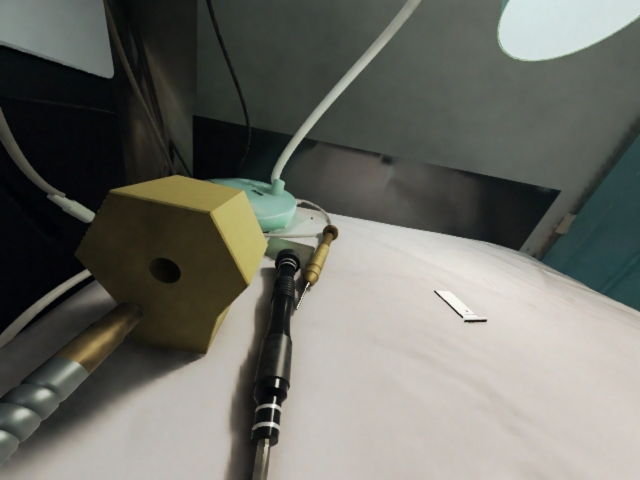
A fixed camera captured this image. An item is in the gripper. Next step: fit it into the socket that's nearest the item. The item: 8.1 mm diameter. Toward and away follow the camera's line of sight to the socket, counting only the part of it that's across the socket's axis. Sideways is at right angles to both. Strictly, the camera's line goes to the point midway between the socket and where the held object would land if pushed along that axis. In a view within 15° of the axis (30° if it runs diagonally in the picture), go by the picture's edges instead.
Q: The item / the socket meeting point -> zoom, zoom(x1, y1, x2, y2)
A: zoom(40, 240, 230, 430)
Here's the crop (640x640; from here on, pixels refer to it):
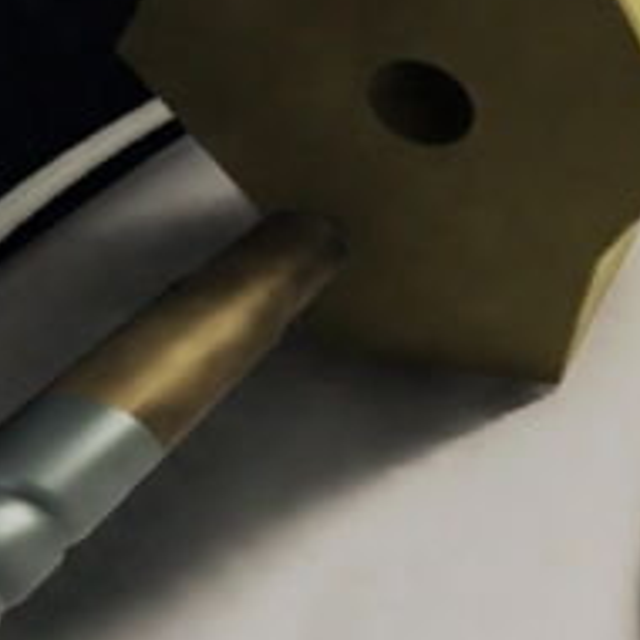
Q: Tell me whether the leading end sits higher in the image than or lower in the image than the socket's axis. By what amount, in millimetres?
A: lower, 2.1 mm
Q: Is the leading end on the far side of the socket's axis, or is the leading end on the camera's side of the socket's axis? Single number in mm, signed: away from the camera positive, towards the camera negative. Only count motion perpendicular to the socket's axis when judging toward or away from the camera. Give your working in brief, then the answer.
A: Leading end at [317, 229], socket at [421, 104]
Gap along the axis ≈ 8.2 mm
Pushed straight in, it lands at [382, 170]
Its miss has a component of 78.5 px away from the camera
Scale that way ≈ 8.31 px/mm
Offset = 78.5 / 8.31 = 9.4 mm
Answer: 9.4
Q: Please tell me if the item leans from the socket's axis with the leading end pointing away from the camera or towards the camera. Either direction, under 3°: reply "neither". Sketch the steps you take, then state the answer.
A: Leading end at [317, 229]
20 mm back along its center line: [58, 466]
If it were straight, that would be at [67, 458]
The difference has a component of 13.2 px away from the camera
At about 10.27 px/mm, that's 13.2 / 10.27 = 1.3 mm
Its tail end leans asin(1.3 / 20) = 4° that way, so its leading end points towards the camera
Answer: towards
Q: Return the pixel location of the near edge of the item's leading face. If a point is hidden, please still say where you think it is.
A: [338, 211]
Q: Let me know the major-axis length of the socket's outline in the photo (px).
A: 112 px
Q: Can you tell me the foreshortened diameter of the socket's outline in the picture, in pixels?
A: 78 px
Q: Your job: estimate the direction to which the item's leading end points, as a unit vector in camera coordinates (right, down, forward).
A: [0.02, -0.45, 0.89]
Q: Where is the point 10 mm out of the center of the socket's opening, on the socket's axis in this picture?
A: [342, 171]
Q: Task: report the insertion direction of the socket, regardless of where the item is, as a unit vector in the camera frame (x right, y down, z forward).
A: [-0.03, -0.41, 0.91]
